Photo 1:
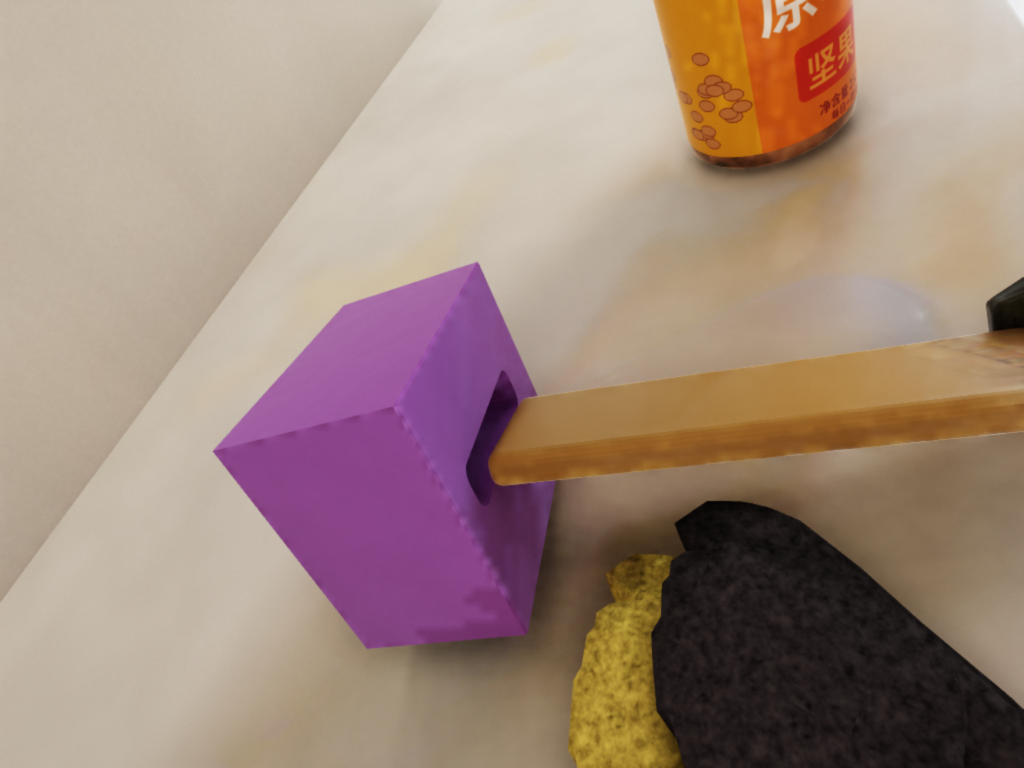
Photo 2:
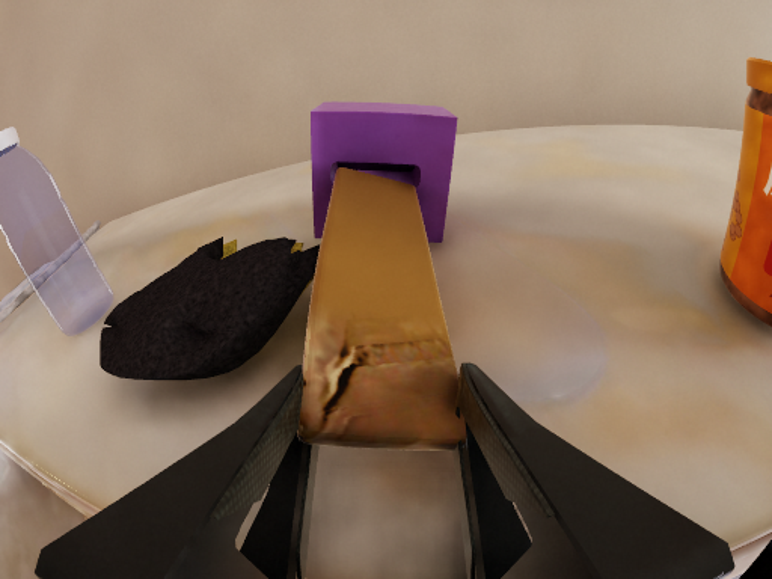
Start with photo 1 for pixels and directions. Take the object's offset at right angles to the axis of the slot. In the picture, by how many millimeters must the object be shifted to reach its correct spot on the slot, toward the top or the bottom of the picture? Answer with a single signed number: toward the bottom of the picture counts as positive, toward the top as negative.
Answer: -2 mm

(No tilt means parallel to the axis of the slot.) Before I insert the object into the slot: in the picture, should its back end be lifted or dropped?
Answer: Lifted

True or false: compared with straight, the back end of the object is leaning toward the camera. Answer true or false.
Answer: false

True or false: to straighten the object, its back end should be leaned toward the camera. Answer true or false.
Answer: true

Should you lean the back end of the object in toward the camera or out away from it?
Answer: toward

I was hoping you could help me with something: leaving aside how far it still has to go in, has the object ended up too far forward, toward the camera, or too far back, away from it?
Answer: back

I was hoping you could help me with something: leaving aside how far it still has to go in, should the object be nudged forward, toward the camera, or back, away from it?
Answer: forward
